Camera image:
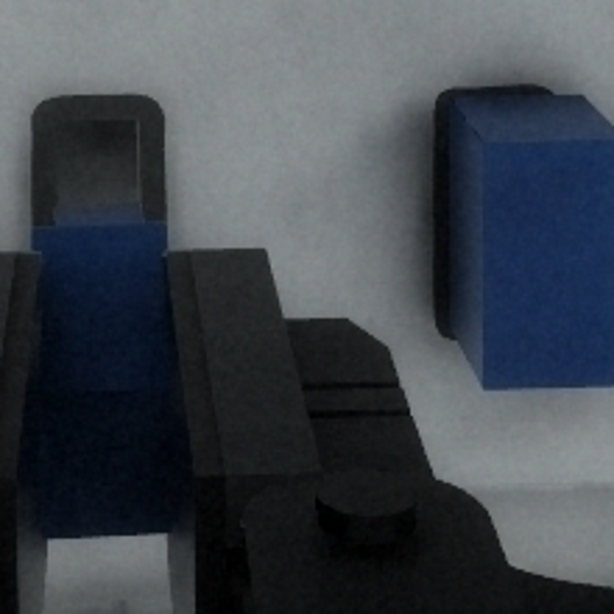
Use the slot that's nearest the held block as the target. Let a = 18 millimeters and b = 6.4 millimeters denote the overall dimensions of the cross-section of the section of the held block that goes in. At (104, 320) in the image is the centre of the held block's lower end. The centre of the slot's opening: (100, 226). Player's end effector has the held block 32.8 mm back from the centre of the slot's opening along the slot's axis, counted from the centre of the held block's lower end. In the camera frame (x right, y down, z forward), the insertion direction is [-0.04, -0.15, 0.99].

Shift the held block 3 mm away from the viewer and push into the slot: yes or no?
Yes. It's already straight, so go ahead.
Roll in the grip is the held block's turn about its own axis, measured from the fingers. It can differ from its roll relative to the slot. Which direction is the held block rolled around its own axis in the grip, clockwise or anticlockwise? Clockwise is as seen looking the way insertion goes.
Anticlockwise
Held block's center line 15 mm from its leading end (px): (105, 394)
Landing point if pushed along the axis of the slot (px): (95, 199)
